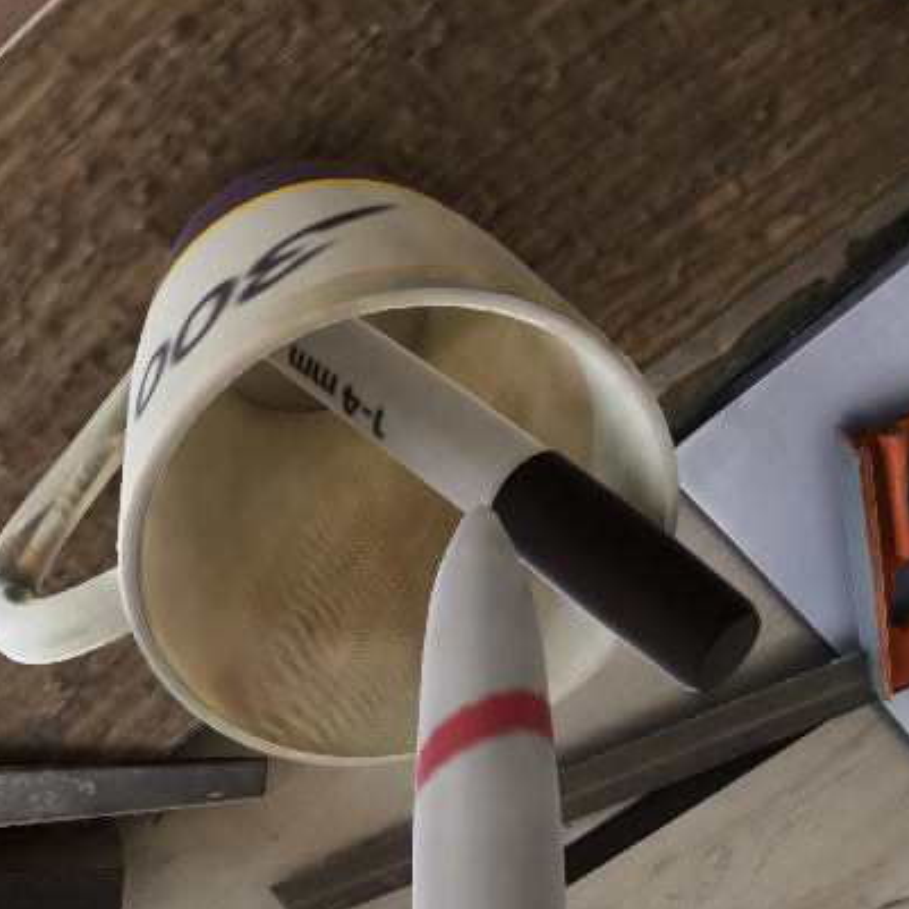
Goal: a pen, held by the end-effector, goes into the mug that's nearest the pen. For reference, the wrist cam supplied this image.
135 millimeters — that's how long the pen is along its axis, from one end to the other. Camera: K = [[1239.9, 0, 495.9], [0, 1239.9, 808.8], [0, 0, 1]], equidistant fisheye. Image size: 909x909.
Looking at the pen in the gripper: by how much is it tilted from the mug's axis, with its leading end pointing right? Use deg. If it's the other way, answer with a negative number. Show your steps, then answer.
Leading end at (480, 507)
50 mm back along its center line: (486, 780)
If it were straight, that would be at (600, 736)
The difference has a component of 122.4 px left
At about 8.57 px/mm, that's 122.4 / 8.57 = 14.3 mm
Its tail end leans asin(14.3 / 50) = 17° that way, so its leading end points right
Answer: +17
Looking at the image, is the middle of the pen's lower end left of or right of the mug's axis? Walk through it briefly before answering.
Leading end at (480, 507), mug at (408, 553)
Gap along the axis ≈ 1.4 mm
Pushed straight in, it lands at (477, 502)
Its miss has a component of 84.9 px right
Scale that way ≈ 6.84 px/mm
Offset = 84.9 / 6.84 = 12.4 mm
Answer: right
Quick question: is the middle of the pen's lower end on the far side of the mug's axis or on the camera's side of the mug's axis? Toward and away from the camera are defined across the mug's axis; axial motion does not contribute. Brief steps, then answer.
Leading end at (480, 507), mug at (408, 553)
Gap along the axis ≈ 1.4 mm
Pushed straight in, it lands at (477, 502)
Its miss has a component of 15.6 px towards the camera
Scale that way ≈ 5.45 px/mm
Offset = 15.6 / 5.45 = 2.9 mm
Answer: camera's side
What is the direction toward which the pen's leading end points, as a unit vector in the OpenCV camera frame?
[-0.02, -0.80, 0.60]
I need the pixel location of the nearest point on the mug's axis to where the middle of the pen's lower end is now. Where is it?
(410, 558)
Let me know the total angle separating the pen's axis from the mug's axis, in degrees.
17
